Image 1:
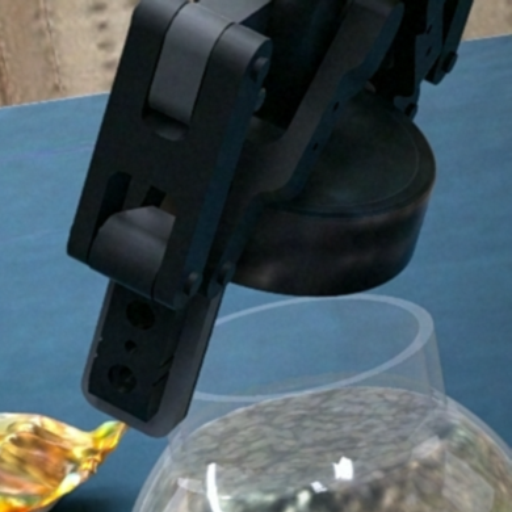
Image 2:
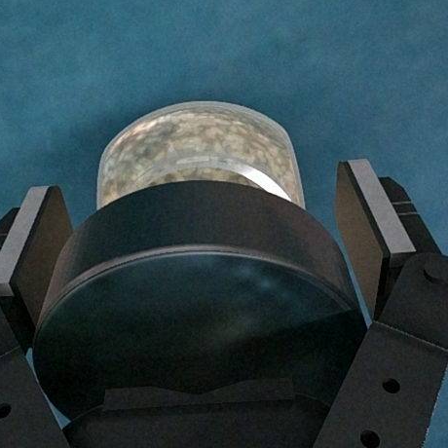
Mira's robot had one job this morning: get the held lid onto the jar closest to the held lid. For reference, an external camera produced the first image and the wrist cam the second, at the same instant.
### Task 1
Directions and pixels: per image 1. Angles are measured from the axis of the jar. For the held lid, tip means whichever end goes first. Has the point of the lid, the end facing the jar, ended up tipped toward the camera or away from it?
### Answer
Away from it
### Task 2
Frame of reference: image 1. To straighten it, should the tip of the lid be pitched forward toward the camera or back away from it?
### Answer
The tip should be pitched forward toward the camera.
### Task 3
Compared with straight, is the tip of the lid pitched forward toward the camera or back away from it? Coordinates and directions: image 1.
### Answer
The tip is pitched back away from the camera.
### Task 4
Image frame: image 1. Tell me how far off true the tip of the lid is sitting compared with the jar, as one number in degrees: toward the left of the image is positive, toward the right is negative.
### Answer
22.6°
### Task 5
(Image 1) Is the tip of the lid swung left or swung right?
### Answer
It's swung left.
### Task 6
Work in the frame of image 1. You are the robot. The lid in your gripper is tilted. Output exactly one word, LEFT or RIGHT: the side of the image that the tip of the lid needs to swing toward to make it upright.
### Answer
RIGHT
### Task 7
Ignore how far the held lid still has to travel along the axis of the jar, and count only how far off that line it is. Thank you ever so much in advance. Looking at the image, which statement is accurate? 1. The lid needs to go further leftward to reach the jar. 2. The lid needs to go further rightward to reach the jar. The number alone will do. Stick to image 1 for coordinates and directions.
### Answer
2
